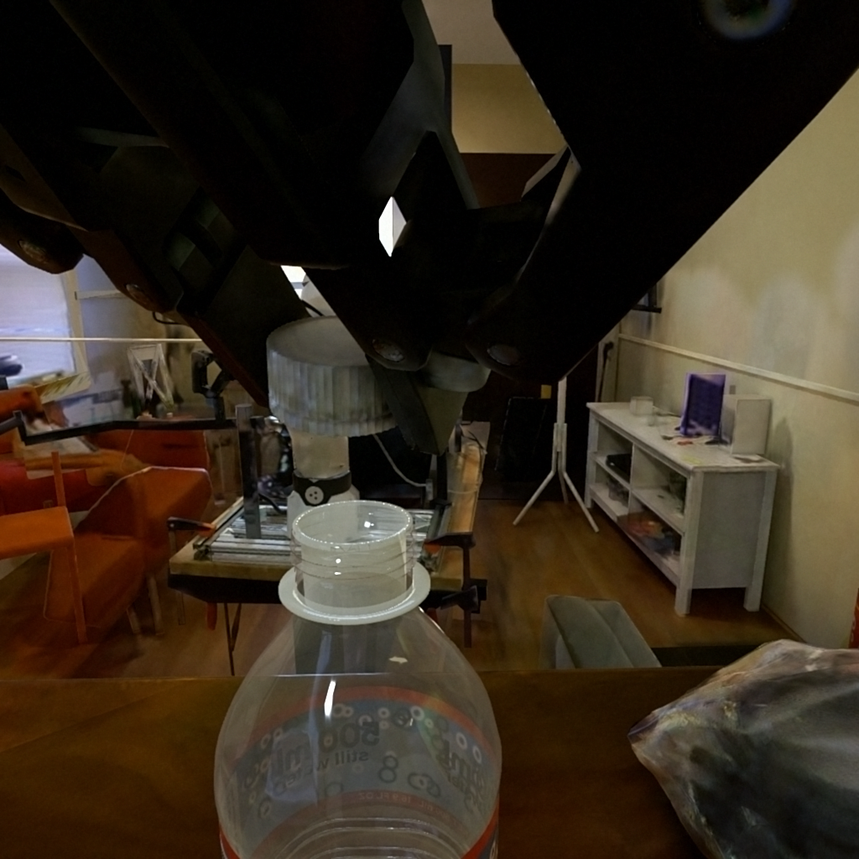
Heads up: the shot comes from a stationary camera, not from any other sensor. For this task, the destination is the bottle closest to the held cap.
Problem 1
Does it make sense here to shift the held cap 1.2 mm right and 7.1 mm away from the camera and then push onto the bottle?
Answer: Not yet. That move goes the wrong way. Swing the held cap's top 15° away from the camera, pivoting on its leading end. Move the held cap 1.2 mm right and 7.1 mm toward the camera. Then guide it straight on.
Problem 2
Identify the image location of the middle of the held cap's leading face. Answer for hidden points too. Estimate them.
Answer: (343, 403)
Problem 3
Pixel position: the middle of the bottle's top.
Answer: (353, 520)
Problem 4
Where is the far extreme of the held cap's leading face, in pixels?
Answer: (343, 374)
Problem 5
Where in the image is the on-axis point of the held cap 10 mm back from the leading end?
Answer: (343, 359)
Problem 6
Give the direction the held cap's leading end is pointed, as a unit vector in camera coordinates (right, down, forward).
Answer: [-0.05, 0.88, 0.48]
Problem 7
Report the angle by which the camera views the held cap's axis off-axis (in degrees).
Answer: 64°
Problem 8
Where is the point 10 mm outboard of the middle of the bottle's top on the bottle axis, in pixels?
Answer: (352, 474)
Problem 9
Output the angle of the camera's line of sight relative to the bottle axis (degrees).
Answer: 68°
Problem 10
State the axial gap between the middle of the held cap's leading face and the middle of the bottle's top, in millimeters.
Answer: 23.5 mm
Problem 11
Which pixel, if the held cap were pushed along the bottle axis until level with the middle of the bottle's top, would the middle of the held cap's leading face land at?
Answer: (347, 508)
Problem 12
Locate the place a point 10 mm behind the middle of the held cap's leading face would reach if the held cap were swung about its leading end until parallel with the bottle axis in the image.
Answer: (342, 355)
